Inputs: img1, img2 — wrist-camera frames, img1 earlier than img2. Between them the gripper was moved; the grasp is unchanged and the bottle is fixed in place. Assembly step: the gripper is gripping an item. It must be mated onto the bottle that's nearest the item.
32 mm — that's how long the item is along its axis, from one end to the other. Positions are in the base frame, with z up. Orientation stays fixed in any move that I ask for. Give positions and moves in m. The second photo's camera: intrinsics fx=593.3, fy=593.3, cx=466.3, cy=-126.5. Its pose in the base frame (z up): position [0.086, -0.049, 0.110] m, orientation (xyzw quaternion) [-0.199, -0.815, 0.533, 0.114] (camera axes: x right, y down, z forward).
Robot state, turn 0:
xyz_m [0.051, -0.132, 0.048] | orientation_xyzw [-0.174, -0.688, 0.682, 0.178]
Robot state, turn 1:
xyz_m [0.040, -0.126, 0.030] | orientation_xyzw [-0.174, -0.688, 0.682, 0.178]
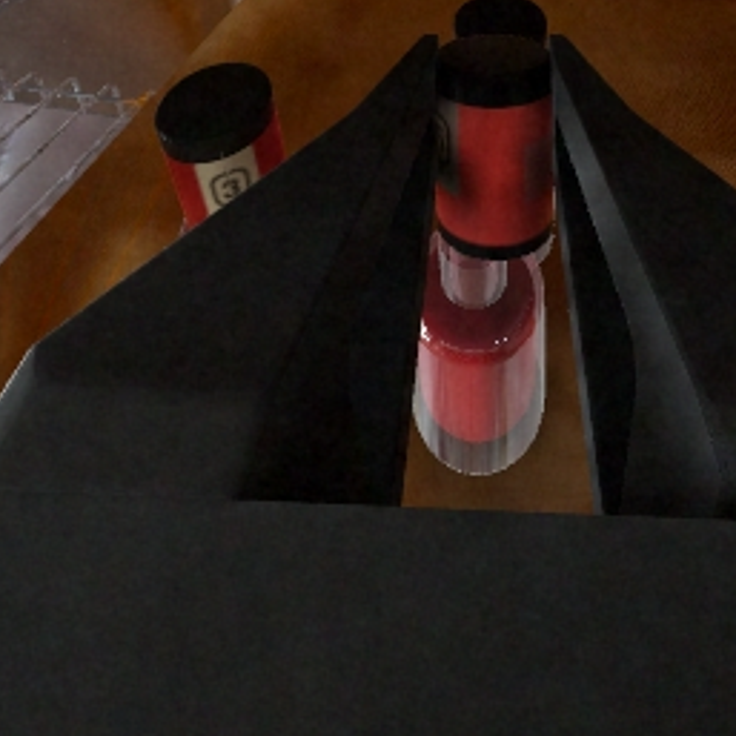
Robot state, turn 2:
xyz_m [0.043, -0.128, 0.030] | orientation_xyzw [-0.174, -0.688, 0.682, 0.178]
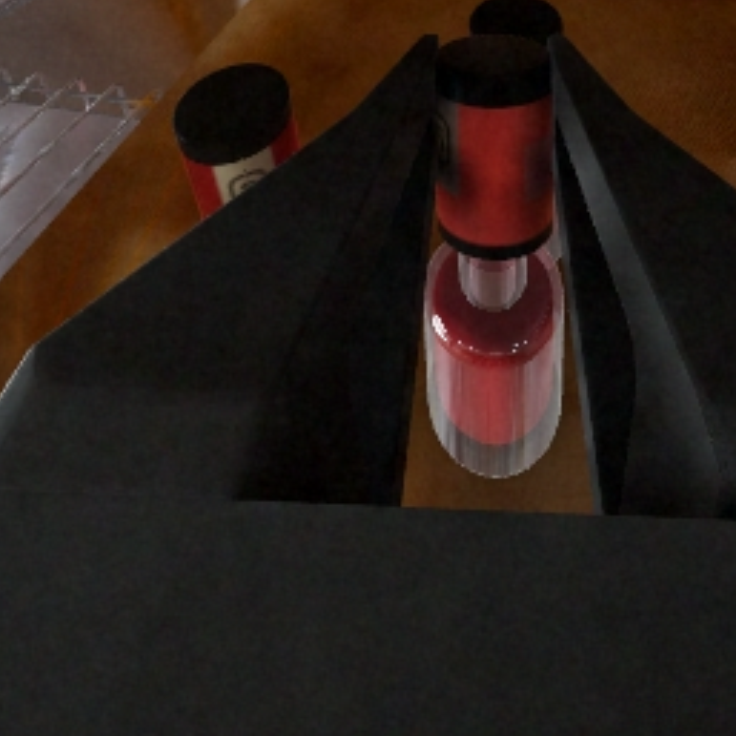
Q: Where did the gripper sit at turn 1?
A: [0.040, -0.126, 0.030]
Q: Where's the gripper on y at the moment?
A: -0.128
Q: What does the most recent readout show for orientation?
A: [-0.174, -0.688, 0.682, 0.178]
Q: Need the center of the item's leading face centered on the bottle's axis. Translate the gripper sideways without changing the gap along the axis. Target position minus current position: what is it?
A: [0.001, 0.000, 0.000]
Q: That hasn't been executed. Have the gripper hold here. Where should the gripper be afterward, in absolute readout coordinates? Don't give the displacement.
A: [0.043, -0.128, 0.030]
